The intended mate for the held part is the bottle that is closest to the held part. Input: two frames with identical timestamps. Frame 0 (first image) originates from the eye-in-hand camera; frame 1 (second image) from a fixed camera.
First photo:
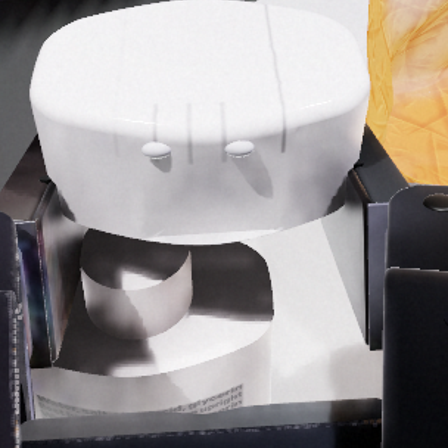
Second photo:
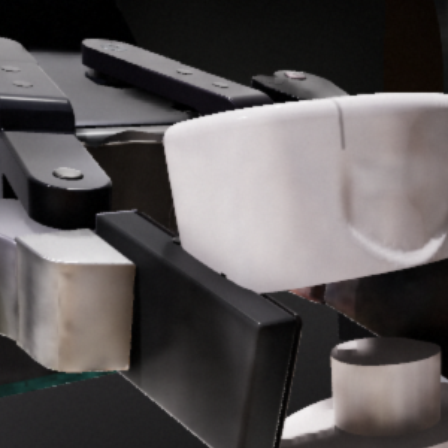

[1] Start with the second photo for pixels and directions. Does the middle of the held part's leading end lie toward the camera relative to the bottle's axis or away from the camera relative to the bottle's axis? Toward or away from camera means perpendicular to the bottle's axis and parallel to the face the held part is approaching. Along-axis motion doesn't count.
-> Toward

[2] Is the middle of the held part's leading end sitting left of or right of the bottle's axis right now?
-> Left

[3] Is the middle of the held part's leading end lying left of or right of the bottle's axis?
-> Left

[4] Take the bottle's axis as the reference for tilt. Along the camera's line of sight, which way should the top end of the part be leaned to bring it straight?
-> Toward the camera

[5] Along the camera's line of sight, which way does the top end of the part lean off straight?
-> Away from the camera

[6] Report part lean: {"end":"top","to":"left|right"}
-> {"end":"top","to":"left"}

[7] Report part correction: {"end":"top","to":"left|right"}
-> {"end":"top","to":"right"}

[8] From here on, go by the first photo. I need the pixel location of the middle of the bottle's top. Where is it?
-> (134, 245)

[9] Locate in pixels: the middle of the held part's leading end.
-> (204, 164)

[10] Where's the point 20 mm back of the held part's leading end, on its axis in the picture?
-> (201, 61)

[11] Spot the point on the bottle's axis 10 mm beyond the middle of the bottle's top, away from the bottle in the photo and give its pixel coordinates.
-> (129, 199)

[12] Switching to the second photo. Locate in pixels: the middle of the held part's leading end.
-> (338, 268)

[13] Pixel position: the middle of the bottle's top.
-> (385, 349)

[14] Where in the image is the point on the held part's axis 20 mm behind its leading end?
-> (323, 119)

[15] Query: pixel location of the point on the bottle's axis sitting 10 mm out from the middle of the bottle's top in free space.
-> (384, 287)

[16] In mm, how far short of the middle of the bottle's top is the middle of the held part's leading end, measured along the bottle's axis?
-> 14.7 mm

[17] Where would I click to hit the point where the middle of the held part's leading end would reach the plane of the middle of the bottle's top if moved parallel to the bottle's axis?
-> (342, 367)

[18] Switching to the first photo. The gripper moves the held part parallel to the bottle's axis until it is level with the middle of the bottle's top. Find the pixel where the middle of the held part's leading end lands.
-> (206, 233)
